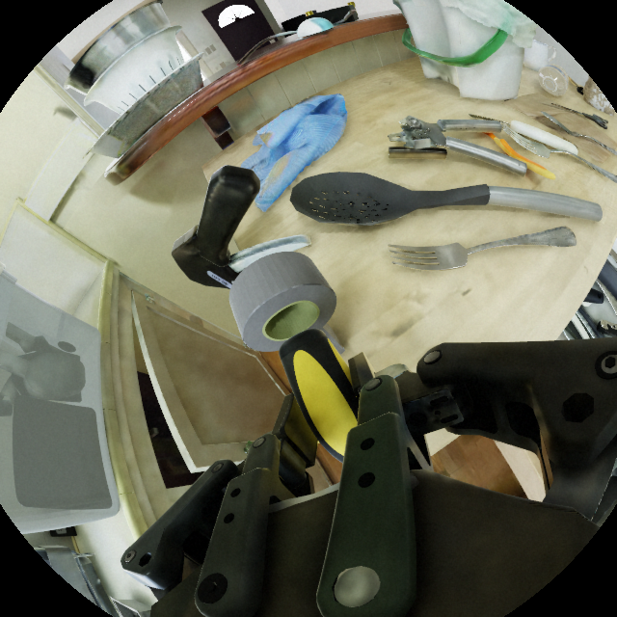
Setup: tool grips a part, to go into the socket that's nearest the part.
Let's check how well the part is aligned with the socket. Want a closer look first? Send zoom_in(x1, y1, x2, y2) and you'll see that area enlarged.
zoom_in(200, 230, 430, 460)
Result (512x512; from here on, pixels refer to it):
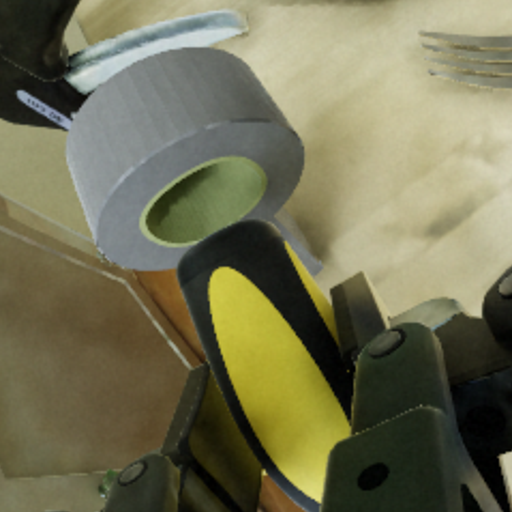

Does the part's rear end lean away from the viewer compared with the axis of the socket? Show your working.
If it were straight, the part would be seen about 63° from end-on
It's seen about 78° from end-on
Its rear end leans 78 - 63 = 15° away from the viewer, so its leading end points toward the viewer
So: yes

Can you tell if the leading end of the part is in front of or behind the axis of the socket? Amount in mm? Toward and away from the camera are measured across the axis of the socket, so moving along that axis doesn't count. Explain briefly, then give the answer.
Leading end at (217, 234), socket at (205, 205)
Gap along the axis ≈ 12.3 mm
Pushed straight in, it lands at (194, 190)
Its miss has a component of 17.9 px toward the viewer
Scale that way ≈ 2.31 px/mm
Offset = 17.9 / 2.31 = 7.7 mm
So: in front, 7.7 mm

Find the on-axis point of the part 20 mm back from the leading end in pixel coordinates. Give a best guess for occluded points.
(262, 319)

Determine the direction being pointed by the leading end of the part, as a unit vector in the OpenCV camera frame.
[-0.46, -0.84, 0.28]

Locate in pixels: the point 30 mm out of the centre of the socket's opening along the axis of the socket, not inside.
(263, 314)

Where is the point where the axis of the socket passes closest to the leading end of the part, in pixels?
(227, 247)
